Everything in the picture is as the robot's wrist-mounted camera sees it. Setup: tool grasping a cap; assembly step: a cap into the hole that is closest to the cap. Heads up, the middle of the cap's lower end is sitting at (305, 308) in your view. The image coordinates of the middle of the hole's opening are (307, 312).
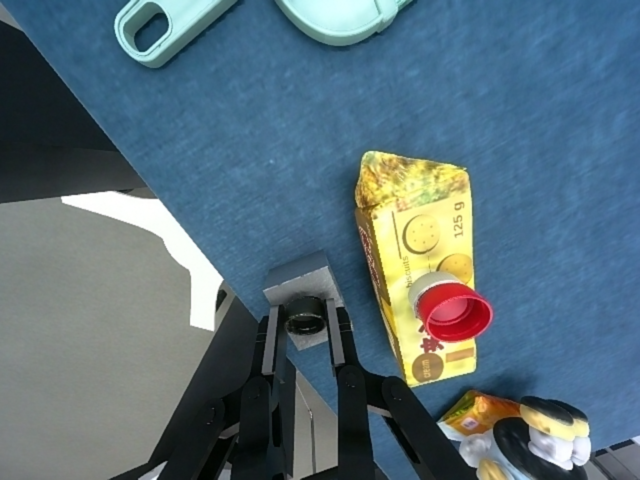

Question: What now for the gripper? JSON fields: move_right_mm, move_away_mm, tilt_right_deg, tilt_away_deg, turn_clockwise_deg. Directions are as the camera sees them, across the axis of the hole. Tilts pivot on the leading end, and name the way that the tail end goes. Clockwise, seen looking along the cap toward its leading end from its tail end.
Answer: {"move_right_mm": 2.0, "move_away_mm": 8.6, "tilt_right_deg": 0, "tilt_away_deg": -19, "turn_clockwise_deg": 0}
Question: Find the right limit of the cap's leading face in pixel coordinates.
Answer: (324, 307)
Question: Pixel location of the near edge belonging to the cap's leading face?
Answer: (304, 296)
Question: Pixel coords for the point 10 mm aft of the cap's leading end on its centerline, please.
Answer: (305, 322)
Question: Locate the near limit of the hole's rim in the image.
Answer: (307, 295)
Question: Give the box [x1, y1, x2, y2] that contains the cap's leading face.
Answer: [284, 296, 324, 318]
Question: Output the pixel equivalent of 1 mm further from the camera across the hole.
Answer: 1.1
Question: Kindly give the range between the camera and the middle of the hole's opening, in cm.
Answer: 14.5 cm
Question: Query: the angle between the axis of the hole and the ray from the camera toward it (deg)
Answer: 41
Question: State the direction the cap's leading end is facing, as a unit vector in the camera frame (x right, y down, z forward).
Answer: [-0.08, -0.63, 0.77]
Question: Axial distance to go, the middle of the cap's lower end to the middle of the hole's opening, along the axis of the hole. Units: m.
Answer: 0.006 m
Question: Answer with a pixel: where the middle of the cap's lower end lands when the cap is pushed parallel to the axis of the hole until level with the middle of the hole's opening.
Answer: (304, 302)
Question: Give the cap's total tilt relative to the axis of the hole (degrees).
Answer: 19
